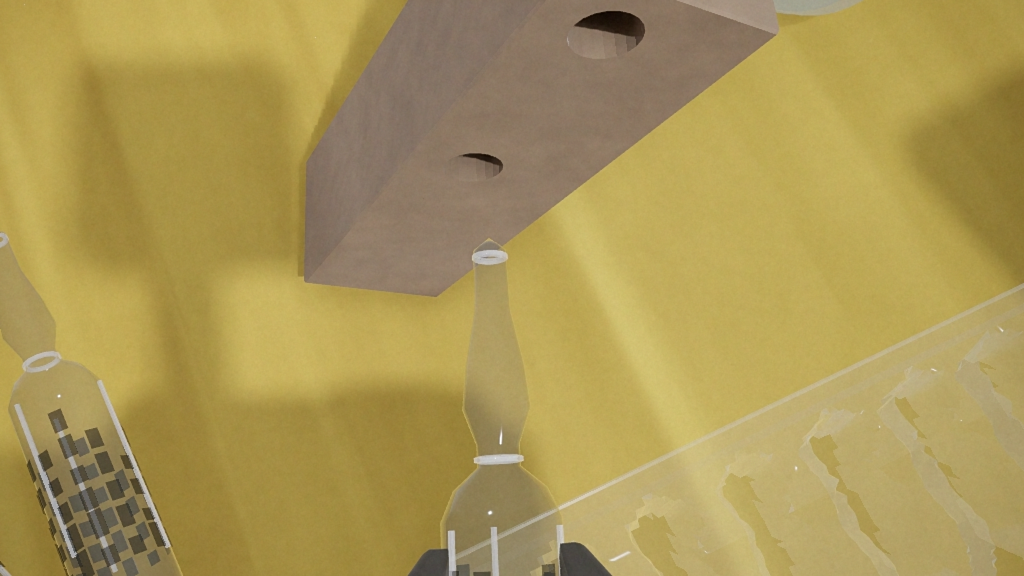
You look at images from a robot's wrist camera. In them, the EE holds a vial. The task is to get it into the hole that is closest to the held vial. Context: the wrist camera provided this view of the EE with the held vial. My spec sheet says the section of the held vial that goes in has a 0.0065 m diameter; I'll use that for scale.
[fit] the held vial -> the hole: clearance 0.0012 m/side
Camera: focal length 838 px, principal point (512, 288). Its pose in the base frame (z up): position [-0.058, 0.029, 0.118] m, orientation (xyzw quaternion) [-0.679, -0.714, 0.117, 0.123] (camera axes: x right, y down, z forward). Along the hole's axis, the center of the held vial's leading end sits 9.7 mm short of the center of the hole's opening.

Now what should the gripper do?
Swing the vial's back end 4° toward the camera, pivoting on its leading end. Move the vial 2 mm left and 4 mm toward the camera. Then slide it straight in.
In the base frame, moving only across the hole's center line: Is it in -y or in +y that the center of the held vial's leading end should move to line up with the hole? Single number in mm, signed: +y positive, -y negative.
-2
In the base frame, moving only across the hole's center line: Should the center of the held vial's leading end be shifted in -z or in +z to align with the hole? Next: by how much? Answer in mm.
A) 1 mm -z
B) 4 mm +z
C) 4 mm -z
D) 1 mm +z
B
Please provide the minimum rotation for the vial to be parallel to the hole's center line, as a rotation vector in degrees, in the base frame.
[0, -4, 1]
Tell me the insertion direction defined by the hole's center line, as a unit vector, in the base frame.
[-0.99, -0.11, 0.00]
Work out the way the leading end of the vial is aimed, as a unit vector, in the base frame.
[-0.99, -0.10, 0.08]
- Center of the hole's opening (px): (473, 167)
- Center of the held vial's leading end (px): (488, 237)
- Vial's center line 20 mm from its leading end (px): (495, 372)
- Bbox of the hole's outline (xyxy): [443, 153, 503, 181]
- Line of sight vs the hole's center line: 62°
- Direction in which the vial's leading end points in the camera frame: [-0.05, -0.96, 0.26]
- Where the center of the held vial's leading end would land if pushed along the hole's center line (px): (485, 178)
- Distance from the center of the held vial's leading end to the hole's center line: 4 mm
